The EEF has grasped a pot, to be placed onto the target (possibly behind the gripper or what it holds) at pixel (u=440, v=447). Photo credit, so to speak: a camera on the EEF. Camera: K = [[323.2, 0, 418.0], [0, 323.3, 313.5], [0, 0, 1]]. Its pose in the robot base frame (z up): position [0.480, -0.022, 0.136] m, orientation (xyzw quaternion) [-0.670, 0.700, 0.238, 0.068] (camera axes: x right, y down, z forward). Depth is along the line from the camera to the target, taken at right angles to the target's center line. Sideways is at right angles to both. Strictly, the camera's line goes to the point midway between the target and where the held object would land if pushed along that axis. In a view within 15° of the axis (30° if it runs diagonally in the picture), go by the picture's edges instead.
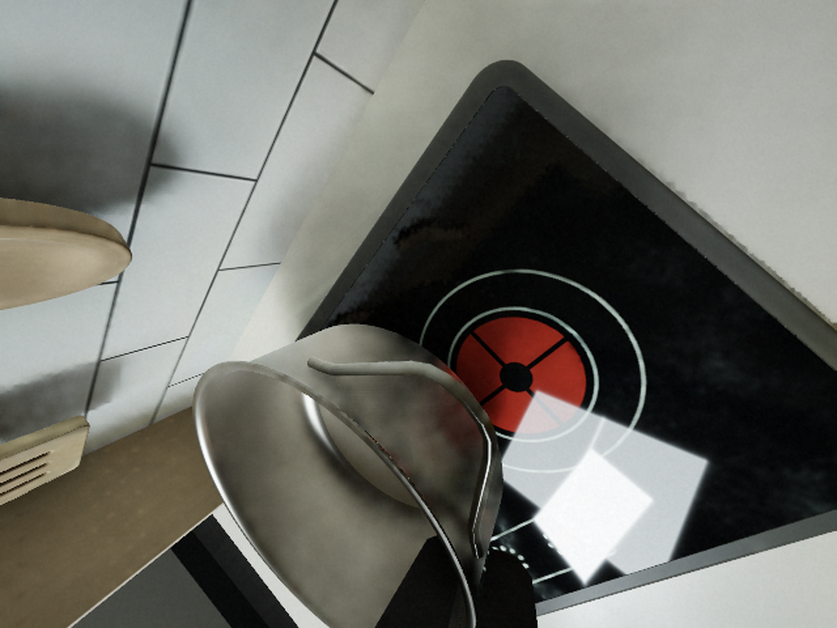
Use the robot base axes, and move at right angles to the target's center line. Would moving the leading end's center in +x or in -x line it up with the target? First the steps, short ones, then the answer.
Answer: Move right ≈ 24.6 mm, along [-0.58, -0.82, 0.00]
Move away from the camera ≈ 6.1 mm, along [-0.82, 0.58, 0.00]
x: 24.6 × -0.58 + 6.1 × -0.82 = -19.3 mm
Answer: -x

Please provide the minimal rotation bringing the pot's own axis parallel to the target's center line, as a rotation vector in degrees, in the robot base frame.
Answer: [6, 6, 0]

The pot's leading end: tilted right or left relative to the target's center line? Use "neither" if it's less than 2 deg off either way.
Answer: neither

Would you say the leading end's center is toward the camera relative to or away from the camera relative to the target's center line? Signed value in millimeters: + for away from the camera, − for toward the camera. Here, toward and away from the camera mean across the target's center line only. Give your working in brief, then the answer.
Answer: Leading end at (390, 428), target at (440, 447)
Gap along the axis ≈ 18.1 mm
Pushed straight on, it lands at (407, 408)
Its miss has a component of 9.3 px toward the camera
Scale that way ≈ 1.53 px/mm
Offset = 9.3 / 1.53 = 6.1 mm
Answer: -6.1

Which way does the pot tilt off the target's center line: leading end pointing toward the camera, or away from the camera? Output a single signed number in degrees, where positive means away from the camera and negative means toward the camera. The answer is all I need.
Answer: -8

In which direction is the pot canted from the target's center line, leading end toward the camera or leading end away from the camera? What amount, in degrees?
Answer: Toward, 8 deg

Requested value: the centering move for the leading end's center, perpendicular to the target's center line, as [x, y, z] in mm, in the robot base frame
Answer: [-19.2, -16.5, 0.0]

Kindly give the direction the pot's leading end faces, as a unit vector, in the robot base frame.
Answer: [0.10, -0.10, -0.99]
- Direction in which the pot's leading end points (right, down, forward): [0.49, -0.34, 0.80]
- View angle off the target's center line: 42 deg
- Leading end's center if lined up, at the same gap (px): (426, 471)
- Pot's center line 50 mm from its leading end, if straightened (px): (316, 511)
